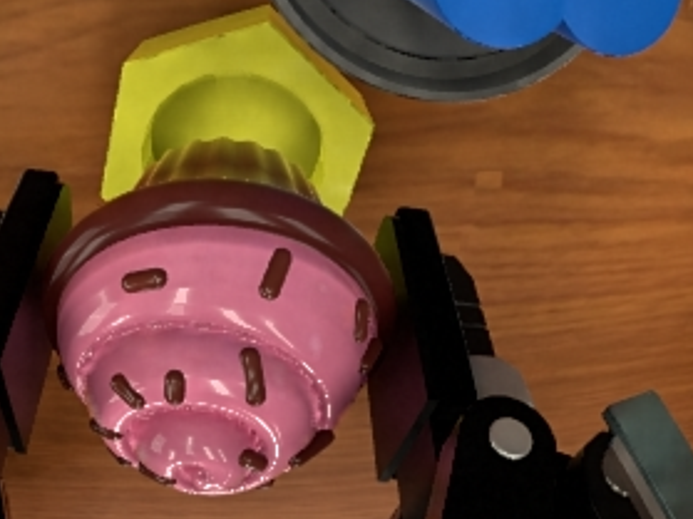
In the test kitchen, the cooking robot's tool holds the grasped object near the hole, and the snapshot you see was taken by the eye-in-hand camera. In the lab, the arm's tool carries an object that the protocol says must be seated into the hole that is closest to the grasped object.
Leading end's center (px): [225, 214]
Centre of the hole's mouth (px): [232, 161]
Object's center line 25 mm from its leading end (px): [217, 323]
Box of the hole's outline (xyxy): [141, 71, 325, 242]
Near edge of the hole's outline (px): [244, 71]
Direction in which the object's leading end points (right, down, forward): [0.03, -0.66, 0.75]
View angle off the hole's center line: 22°
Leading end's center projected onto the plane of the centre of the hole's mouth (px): [233, 152]
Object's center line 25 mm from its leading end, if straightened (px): [215, 294]

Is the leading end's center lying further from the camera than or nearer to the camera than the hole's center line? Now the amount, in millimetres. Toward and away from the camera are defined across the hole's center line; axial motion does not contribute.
2.2 mm nearer

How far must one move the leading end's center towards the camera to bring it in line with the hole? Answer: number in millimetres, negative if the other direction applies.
-2.2

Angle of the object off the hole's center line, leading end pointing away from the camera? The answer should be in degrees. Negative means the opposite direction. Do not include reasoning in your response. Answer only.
-13

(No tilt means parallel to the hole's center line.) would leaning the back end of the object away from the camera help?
no

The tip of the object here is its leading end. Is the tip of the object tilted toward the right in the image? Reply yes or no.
no

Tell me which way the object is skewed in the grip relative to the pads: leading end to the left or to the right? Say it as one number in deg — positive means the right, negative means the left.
0
